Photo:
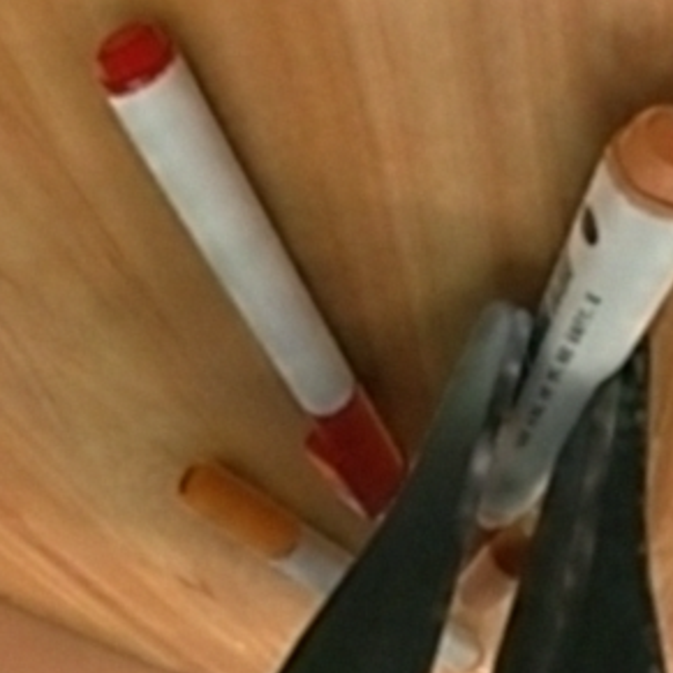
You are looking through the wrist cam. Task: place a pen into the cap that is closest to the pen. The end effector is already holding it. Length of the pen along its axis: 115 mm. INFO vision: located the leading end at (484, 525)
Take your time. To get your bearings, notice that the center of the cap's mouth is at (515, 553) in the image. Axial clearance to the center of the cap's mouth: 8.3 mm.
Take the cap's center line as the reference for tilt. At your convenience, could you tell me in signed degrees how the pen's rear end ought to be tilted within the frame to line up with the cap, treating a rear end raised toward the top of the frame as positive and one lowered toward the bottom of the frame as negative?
+2.8°

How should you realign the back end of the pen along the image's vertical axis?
Tilt it up

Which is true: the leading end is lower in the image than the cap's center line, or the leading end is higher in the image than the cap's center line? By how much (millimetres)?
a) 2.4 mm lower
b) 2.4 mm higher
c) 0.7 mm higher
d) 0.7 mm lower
b

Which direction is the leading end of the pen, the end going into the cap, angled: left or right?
right

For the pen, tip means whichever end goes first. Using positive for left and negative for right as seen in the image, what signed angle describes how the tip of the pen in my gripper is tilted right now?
-6.7°
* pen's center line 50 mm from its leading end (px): (535, 426)
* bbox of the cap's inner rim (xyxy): [491, 531, 538, 577]
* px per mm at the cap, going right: 4.3
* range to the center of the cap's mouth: 18.9 cm
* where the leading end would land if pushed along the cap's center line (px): (474, 538)
